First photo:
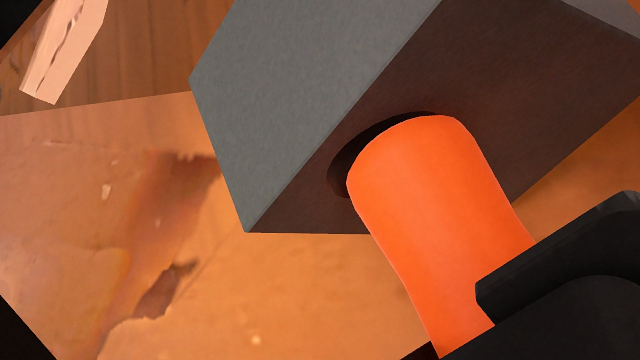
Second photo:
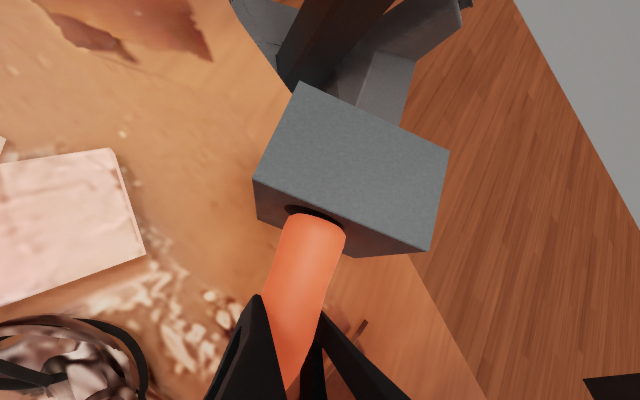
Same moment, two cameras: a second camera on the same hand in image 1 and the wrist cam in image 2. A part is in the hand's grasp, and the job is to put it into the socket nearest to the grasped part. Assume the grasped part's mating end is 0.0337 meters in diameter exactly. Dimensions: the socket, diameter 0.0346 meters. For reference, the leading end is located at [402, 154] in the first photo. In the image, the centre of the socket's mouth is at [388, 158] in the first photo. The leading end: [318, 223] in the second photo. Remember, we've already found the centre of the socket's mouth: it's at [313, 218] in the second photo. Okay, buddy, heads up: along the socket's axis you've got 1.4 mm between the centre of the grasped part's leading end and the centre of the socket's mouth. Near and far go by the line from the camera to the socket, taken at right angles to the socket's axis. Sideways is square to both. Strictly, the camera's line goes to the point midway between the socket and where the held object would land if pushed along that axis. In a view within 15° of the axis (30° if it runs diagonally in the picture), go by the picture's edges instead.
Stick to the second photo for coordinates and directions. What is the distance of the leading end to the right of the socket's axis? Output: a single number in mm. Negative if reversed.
3.0

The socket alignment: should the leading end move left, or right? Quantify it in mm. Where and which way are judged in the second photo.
Left, 3.0 mm
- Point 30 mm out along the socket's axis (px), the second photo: [293, 273]

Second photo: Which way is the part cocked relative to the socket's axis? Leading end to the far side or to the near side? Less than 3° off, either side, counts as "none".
none
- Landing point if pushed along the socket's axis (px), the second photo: [318, 221]

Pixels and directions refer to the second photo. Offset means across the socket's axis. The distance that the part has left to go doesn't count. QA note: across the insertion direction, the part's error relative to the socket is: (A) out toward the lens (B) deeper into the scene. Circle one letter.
B

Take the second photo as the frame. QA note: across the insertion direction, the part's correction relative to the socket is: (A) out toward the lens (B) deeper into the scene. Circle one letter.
A
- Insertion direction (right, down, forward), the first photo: [-0.37, -0.78, 0.50]
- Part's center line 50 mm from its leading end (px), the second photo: [285, 319]
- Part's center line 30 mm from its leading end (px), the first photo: [460, 252]
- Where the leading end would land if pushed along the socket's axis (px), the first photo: [399, 150]

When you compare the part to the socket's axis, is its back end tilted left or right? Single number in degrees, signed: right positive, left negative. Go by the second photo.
1
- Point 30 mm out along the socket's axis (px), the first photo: [442, 256]
